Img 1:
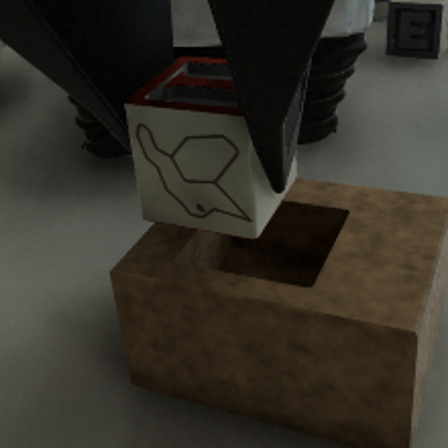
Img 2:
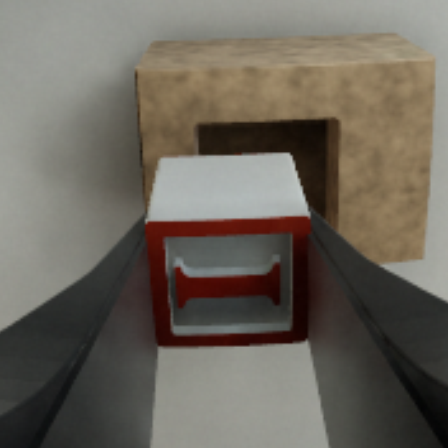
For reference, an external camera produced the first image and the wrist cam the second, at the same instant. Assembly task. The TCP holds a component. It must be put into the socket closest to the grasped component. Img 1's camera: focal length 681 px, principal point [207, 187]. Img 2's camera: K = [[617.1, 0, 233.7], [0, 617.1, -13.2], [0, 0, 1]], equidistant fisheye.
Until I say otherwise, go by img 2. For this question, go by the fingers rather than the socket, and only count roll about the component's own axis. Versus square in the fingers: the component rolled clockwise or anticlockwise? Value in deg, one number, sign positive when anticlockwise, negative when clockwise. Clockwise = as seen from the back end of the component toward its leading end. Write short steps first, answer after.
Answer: Across its leading end, its midline runs from [162, 215] to [291, 210]
Square in the fingers, that would run from [162, 216] to [291, 209]
So it's rolled about 1° clockwise
=> -1

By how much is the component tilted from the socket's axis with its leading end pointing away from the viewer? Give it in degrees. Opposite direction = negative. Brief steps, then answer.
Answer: Leading end at [227, 213]
30 mm back along its center line: [230, 285]
If it were straight, that would be at [228, 282]
The difference has a component of 3.4 px away from the viewer
At about 4.39 px/mm, that's 3.4 / 4.39 = 0.8 mm
Its back end leans asin(0.8 / 30) = 2° that way, so its leading end points toward the viewer
=> -2
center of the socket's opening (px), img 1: [264, 234]
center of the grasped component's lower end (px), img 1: [221, 197]
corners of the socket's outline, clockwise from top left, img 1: [227, 192], [351, 210], [312, 288], [172, 261]
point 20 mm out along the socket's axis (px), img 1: [260, 164]
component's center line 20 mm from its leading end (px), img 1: [215, 124]
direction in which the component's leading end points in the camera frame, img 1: [0.09, 0.86, 0.51]
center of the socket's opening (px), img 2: [268, 188]
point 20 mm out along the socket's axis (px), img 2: [274, 224]
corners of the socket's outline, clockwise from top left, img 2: [193, 123], [340, 117], [337, 244], [200, 251]
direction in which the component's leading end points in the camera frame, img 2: [-0.03, -0.11, 0.99]
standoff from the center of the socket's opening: 10.2 mm
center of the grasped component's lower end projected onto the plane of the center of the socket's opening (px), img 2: [226, 195]
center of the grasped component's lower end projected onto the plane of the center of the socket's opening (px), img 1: [225, 232]
